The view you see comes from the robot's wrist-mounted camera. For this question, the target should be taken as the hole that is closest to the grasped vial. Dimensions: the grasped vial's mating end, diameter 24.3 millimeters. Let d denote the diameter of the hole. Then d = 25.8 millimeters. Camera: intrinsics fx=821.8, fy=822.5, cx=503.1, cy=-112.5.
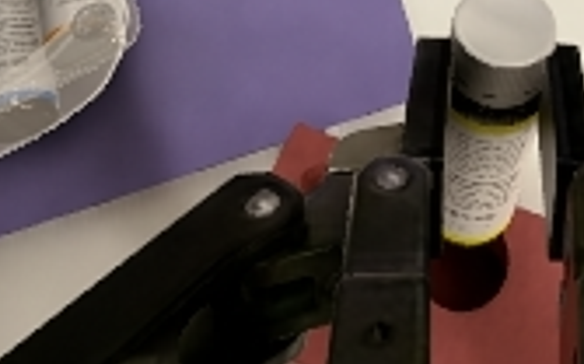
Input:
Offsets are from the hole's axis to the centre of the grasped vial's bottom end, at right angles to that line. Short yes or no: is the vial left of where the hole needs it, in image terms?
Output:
No

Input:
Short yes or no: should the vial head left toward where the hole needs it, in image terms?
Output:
Yes

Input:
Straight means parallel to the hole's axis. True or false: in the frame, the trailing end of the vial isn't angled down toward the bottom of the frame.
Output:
True

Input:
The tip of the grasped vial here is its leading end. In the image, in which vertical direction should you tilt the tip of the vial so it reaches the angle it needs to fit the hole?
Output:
Up

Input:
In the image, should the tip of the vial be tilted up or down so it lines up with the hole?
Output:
up

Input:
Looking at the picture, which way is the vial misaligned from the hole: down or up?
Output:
Up

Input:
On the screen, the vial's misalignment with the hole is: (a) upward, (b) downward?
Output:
(a) upward

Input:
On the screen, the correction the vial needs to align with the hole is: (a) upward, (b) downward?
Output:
(b) downward

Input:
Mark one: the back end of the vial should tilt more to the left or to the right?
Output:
left
